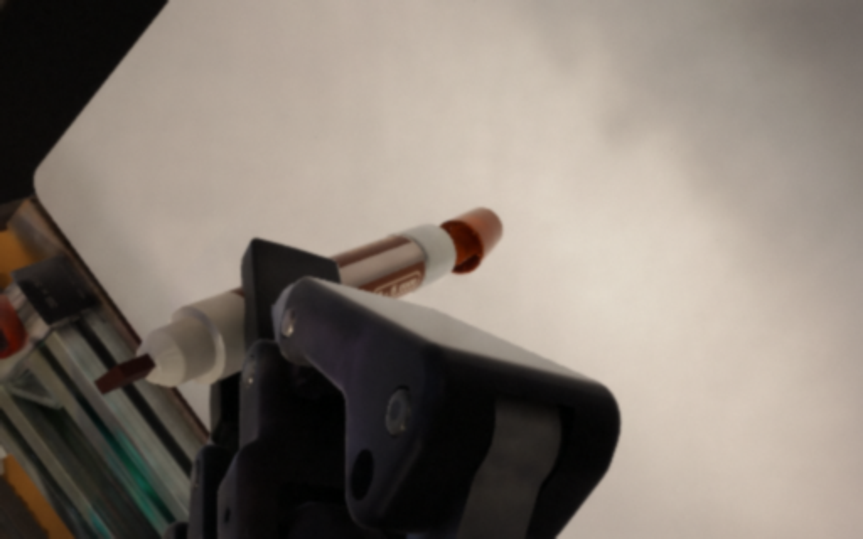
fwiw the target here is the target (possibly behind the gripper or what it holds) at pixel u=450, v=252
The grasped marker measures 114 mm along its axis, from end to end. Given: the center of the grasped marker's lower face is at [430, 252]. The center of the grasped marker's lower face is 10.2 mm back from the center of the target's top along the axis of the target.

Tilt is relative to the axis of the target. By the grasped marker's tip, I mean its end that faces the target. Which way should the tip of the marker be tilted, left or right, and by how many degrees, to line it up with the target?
Left, 7.4 degrees
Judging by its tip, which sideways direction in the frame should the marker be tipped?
Left
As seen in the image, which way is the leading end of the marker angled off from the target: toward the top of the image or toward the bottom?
bottom
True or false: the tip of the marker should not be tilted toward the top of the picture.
False
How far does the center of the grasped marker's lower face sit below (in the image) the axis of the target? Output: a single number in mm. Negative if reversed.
-3
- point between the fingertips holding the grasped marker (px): [272, 292]
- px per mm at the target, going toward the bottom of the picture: 3.0
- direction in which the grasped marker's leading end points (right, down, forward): [0.52, -0.23, 0.82]
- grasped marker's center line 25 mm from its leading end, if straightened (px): [393, 279]
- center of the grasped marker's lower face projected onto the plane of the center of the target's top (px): [444, 242]
